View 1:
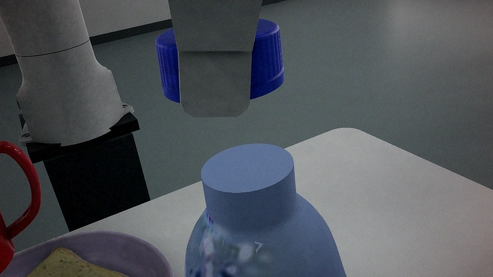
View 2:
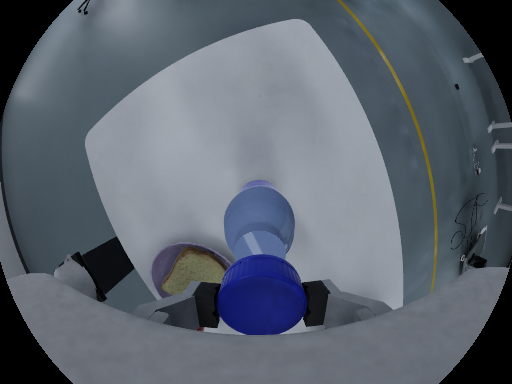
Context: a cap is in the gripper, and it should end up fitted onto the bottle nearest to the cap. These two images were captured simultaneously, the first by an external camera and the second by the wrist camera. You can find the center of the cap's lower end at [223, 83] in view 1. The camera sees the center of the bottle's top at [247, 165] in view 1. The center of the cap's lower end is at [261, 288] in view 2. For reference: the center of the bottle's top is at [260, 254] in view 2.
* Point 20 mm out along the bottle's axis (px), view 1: [240, 115]
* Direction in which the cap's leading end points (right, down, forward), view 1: [0.09, 0.90, 0.43]
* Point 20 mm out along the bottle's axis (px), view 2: [261, 270]
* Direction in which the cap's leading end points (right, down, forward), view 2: [0.02, -0.09, 1.00]
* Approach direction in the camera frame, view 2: [0.00, -0.13, 0.99]
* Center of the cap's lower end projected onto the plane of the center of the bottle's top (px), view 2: [260, 259]
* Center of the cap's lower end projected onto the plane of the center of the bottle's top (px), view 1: [237, 167]

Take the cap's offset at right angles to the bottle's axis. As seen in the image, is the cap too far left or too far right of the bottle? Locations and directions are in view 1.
Too far left

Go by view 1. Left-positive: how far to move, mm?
-4 mm

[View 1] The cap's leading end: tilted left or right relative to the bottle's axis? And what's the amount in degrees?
Left, 2.1°

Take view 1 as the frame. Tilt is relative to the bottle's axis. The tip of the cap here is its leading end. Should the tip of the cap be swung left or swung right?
It should be swung right.

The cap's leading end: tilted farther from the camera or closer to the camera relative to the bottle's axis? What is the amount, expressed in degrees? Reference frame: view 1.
Closer, 0.8°

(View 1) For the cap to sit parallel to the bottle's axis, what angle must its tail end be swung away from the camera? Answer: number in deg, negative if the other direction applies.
-0.8

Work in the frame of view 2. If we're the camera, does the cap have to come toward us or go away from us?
toward us

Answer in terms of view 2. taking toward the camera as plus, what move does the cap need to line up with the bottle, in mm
+4 mm
